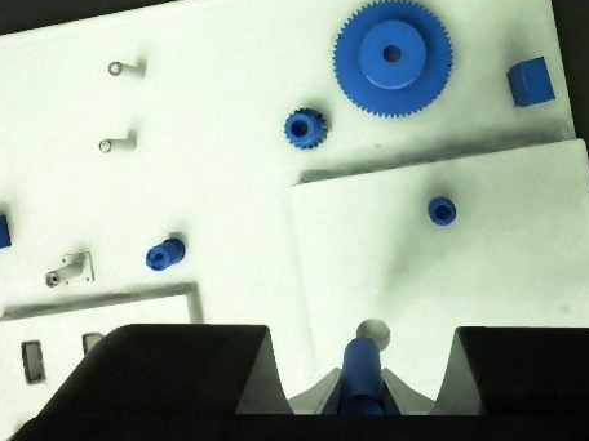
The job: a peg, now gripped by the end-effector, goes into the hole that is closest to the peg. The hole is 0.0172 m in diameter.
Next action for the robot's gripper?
Swing the peg's back end 3° left and 9° farther from the camera, pivoting on its leading end. Shift the peg 4.2 mm right and 4.9 mm farther from the camera. Then slide it straight in.
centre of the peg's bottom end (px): (361, 355)
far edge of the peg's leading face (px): (359, 375)
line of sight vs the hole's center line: 28°
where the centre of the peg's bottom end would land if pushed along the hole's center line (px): (366, 324)
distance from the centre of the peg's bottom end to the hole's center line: 6.5 mm
